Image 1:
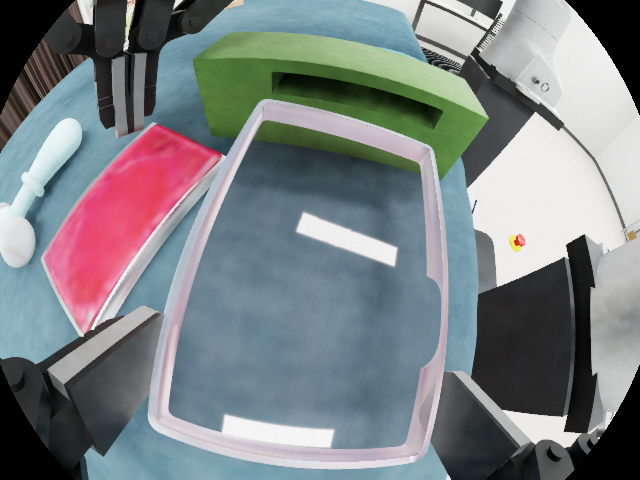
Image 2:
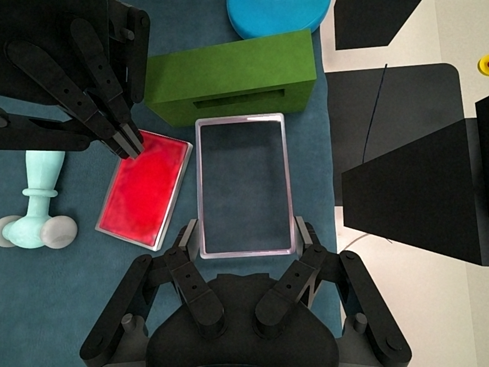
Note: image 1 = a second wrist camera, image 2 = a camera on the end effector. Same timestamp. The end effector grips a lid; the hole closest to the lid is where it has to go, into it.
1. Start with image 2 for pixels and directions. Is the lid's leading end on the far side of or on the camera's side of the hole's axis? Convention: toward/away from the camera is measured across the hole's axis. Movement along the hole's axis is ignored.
far side

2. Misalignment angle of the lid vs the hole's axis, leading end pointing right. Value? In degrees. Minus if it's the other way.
+1

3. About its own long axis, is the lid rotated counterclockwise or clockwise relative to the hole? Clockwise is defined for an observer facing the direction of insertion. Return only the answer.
clockwise

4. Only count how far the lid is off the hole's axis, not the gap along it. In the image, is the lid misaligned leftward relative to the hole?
Yes

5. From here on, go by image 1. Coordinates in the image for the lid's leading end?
(348, 126)

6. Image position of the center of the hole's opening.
(358, 96)

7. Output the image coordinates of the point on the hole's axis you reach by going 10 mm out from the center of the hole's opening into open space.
(358, 106)

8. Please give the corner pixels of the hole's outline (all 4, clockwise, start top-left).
(271, 71), (444, 110), (433, 129), (271, 93)

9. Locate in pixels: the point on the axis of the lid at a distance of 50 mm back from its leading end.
(334, 219)

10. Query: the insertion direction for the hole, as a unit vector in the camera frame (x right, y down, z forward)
[0.15, -0.90, 0.42]

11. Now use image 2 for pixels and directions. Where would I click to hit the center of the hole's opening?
(238, 99)

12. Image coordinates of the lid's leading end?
(239, 118)

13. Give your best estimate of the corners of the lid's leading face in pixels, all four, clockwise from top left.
(195, 118), (282, 111), (280, 117), (199, 124)

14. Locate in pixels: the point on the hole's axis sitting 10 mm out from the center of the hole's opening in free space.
(239, 109)

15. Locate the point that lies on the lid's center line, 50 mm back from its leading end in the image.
(242, 169)

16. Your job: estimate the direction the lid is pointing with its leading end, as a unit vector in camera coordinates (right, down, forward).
[-0.06, -0.99, 0.11]

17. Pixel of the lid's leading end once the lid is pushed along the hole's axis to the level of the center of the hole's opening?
(238, 104)

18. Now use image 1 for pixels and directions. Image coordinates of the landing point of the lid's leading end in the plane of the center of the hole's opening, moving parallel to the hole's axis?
(350, 111)

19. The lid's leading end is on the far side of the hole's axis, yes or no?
yes

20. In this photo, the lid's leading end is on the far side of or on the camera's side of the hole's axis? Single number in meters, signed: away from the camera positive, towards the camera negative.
+0.0094

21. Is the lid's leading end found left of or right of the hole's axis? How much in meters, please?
left, 0.0033 m

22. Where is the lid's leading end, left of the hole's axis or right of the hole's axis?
left
